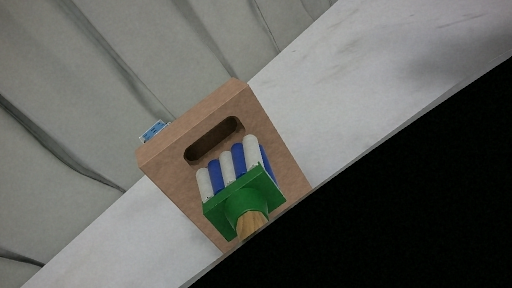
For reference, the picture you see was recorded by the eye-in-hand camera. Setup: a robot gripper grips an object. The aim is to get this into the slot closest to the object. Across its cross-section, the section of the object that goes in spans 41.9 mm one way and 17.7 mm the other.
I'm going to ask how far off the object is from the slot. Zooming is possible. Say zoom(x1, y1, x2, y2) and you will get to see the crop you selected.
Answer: zoom(120, 58, 350, 288)
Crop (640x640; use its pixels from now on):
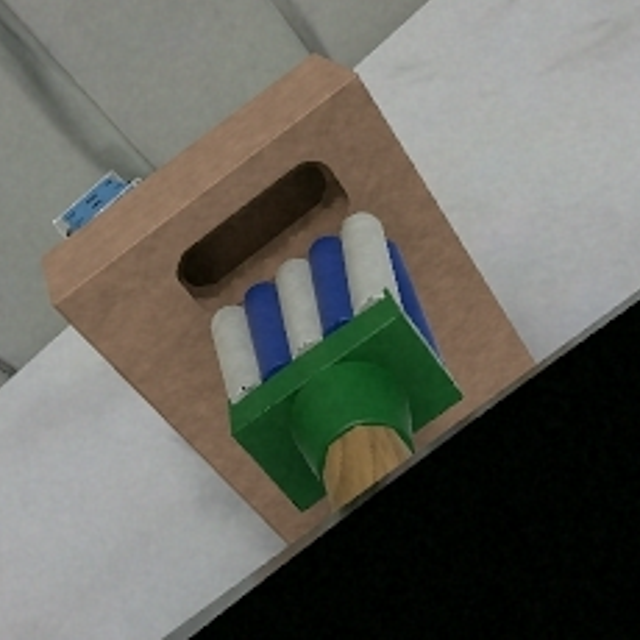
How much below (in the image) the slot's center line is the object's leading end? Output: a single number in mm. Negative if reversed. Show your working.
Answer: Leading end at (305, 289), slot at (265, 237)
Gap along the axis ≈ 26.4 mm
Pushed straight in, it lands at (269, 246)
Its miss has a component of 9.9 px down in the image
Scale that way ≈ 3.97 px/mm
Offset = 9.9 / 3.97 = 2.5 mm
=> 2.5
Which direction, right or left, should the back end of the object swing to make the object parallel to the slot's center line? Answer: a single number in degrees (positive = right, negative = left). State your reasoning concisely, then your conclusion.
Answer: Leading end at (305, 289)
50 mm back along its center line: (346, 405)
If it were straight, that would be at (406, 407)
The difference has a component of 59.0 px left
At about 5.86 px/mm, that's 59.0 / 5.86 = 10.1 mm
Its back end leans asin(10.1 / 50) = 12° that way, so its leading end points right
=> 12
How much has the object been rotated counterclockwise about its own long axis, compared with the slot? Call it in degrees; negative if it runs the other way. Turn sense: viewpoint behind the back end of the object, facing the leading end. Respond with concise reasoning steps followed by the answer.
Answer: Across its leading end, its midline runs from (225, 347) to (387, 231)
Matched to the slot, that would run from (224, 345) to (388, 233)
So it's rolled about 1° counterclockwise
=> 1
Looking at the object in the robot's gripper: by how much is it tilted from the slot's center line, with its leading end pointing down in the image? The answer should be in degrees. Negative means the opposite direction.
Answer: 2
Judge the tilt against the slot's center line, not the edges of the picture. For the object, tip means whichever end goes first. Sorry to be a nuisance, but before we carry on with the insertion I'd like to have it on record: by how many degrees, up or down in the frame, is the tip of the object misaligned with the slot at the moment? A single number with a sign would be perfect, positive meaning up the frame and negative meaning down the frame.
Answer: -2°
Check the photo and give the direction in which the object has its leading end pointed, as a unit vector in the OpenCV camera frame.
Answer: [-0.20, -0.32, 0.93]
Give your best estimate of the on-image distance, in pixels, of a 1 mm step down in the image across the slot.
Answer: 4.0
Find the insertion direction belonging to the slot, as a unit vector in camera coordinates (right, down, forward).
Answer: [-0.40, -0.34, 0.85]
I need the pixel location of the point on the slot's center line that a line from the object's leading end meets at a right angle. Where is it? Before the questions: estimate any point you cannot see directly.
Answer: (302, 279)
